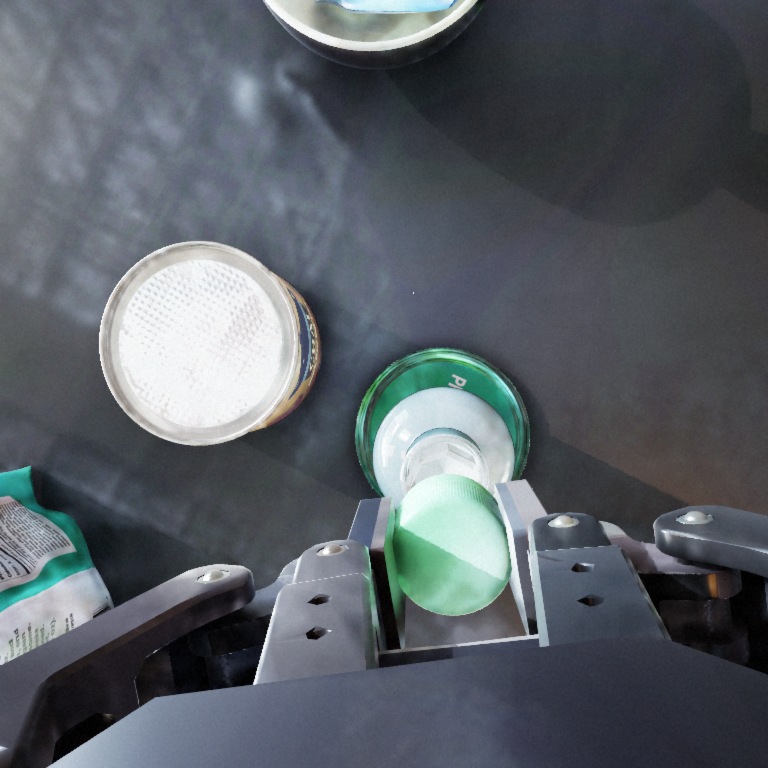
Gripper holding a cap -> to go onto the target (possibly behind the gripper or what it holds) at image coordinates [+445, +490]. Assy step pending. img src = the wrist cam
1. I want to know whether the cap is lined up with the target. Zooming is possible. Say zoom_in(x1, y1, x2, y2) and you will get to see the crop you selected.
zoom_in(340, 370, 570, 600)
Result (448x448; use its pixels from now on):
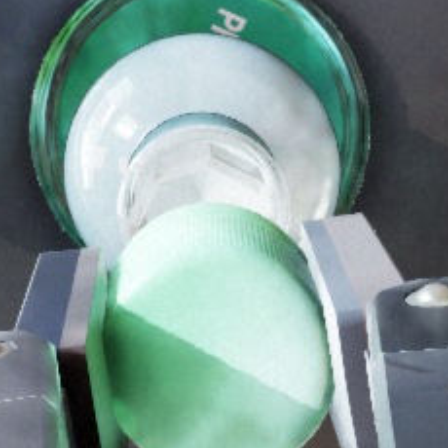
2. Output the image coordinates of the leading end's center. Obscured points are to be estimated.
(212, 303)
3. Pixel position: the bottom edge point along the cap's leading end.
(211, 403)
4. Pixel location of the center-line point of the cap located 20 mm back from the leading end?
(217, 358)
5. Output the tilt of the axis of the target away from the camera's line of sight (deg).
10 degrees
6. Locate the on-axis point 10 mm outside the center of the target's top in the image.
(206, 249)
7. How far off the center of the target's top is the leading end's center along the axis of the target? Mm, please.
Unclear when looking along the axis: probably 7 to 25 mm. A look from the side would settle it.
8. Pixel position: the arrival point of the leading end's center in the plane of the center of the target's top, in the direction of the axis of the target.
(210, 281)
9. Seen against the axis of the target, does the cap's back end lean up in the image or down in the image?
Down
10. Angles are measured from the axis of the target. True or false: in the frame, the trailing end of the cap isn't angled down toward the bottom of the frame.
False
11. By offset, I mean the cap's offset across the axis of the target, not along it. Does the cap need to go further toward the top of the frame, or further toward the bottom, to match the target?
Further toward the top
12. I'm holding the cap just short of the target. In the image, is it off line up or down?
down
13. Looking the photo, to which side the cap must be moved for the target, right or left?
Left
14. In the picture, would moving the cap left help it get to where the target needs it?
Yes
